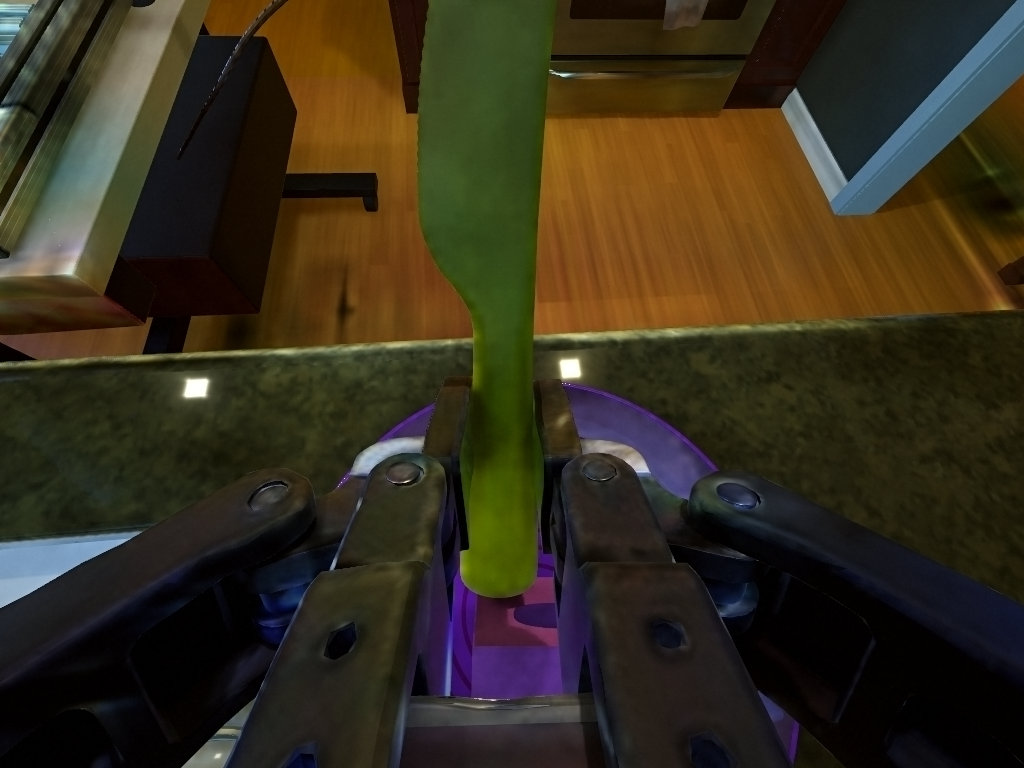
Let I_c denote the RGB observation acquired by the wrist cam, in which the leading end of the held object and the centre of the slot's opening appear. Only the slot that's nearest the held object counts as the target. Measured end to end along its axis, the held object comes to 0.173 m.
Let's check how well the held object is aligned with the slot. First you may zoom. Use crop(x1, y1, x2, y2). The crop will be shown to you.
crop(370, 330, 740, 700)
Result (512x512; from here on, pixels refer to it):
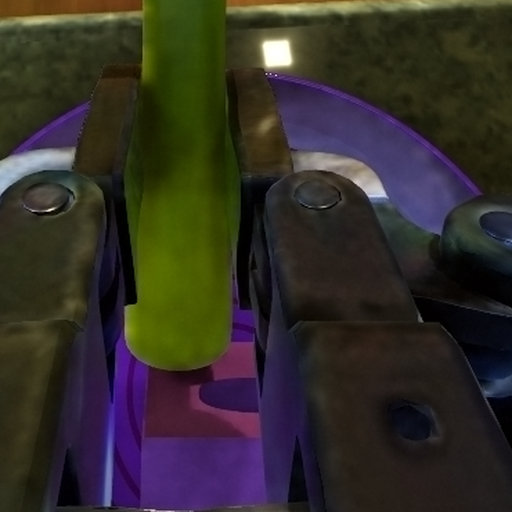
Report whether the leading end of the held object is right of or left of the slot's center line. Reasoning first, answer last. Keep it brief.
Leading end at [178, 364], slot at [256, 394]
Gap along the axis ≈ 4.3 mm
Pushed straight in, it lands at [177, 381]
Its miss has a component of 79.3 px left
Scale that way ≈ 4.47 px/mm
Offset = 79.3 / 4.47 = 17.7 mm
Final answer: left
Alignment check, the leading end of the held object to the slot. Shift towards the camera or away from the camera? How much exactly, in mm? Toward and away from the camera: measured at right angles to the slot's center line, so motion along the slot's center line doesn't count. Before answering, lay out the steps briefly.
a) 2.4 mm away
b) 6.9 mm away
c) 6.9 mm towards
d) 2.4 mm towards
Leading end at [178, 364], slot at [256, 394]
Gap along the axis ≈ 4.3 mm
Pushed straight in, it lands at [177, 381]
Its miss has a component of 7.3 px away from the camera
Scale that way ≈ 2.98 px/mm
Offset = 7.3 / 2.98 = 2.4 mm
Final answer: d
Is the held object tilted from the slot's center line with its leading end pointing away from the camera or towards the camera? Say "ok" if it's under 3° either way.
away
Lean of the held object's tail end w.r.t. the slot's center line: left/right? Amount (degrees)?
1° right
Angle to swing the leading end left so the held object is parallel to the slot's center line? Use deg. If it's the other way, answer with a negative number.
-1
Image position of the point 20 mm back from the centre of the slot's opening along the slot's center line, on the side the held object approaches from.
[260, 310]
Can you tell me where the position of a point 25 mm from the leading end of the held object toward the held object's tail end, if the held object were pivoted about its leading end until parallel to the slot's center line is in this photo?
[181, 260]
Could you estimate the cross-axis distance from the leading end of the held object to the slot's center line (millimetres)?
17.9
